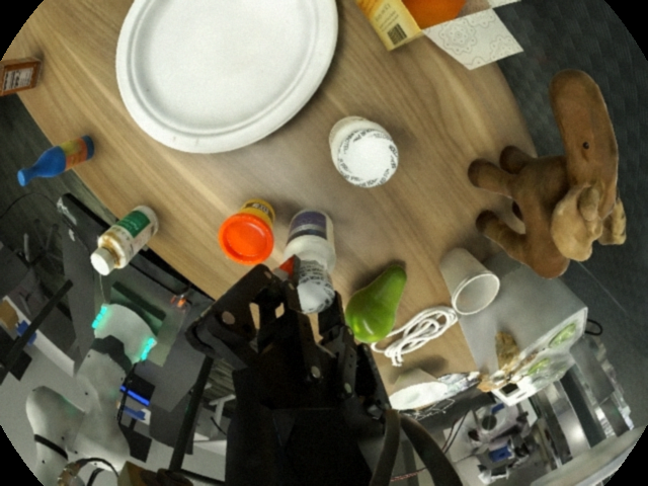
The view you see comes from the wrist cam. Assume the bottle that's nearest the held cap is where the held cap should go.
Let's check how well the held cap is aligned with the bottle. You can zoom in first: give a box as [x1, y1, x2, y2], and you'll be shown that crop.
[260, 230, 370, 340]
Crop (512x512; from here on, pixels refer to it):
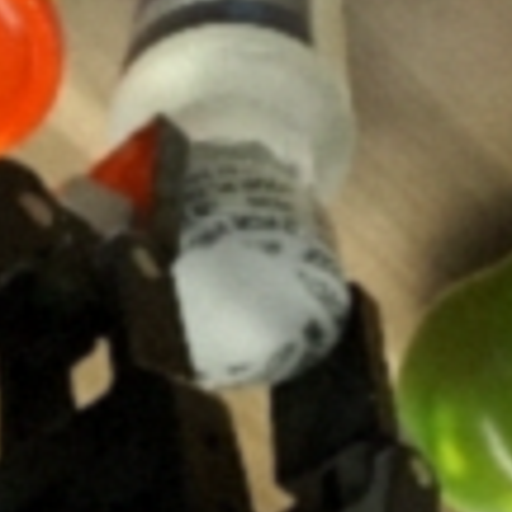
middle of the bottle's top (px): x=226, y=211
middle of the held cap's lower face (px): x=226, y=242
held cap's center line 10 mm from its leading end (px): x=224, y=280
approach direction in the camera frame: [-0.01, -0.52, 0.85]
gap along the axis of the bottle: 2.5 mm
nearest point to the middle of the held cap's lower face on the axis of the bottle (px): x=226, y=220
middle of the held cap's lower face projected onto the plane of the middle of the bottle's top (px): x=226, y=233

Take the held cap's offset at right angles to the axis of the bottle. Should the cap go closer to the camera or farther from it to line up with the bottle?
Closer

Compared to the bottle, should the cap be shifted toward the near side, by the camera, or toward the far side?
Toward the near side, 5.0 mm.
